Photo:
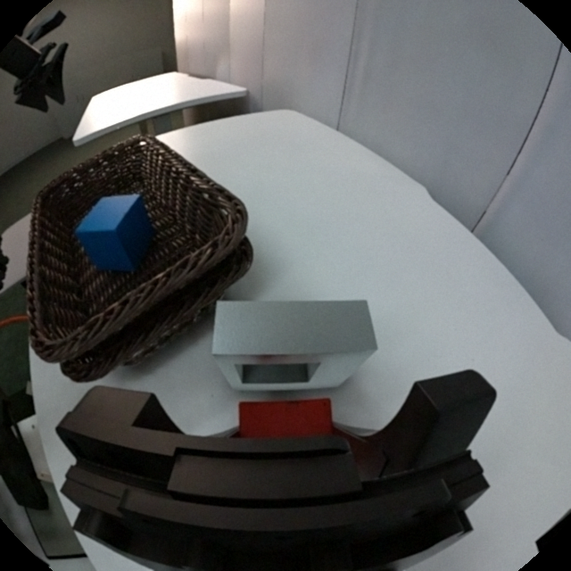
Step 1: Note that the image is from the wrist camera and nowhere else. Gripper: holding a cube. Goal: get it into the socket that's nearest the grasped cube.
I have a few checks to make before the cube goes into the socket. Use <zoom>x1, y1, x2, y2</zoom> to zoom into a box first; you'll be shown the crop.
<zoom>180, 310, 350, 480</zoom>
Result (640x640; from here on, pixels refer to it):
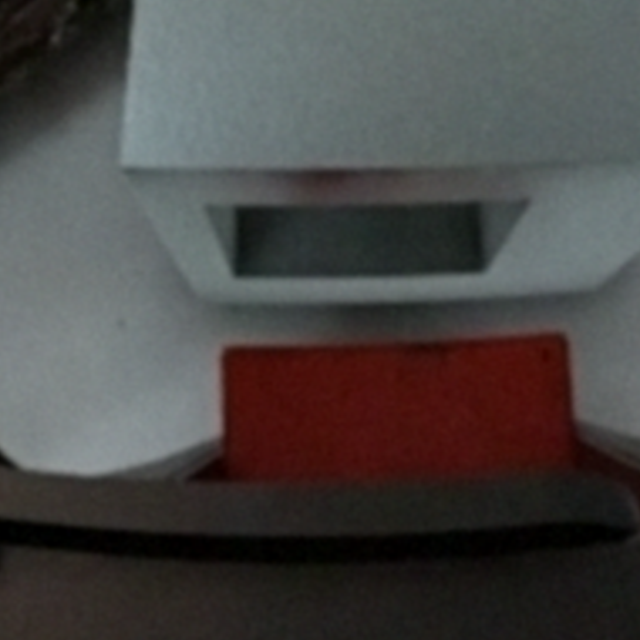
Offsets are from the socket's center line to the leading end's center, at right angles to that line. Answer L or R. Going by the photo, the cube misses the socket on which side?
R
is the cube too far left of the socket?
no
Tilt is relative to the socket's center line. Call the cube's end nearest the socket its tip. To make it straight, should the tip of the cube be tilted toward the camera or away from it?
The tip should be tilted 8° away from the camera.
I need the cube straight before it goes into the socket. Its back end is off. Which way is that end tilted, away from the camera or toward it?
Away from the camera.
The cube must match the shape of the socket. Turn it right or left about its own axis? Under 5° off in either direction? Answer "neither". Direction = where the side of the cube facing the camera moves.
neither
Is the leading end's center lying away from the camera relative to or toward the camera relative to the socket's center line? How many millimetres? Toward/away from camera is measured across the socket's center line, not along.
Can't tell exactly from this view: probably between 10.0 mm toward and 1.0 mm away. A closer look or another angle would help.
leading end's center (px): (394,345)
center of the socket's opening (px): (364,246)
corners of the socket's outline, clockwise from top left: (202,204), (533,198), (485,273), (233,278)
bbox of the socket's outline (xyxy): [202, 198, 533, 278]
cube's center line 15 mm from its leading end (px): (398,432)
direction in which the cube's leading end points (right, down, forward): [-0.04, -0.89, 0.46]
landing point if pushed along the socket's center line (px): (389,237)
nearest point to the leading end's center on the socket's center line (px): (368,351)
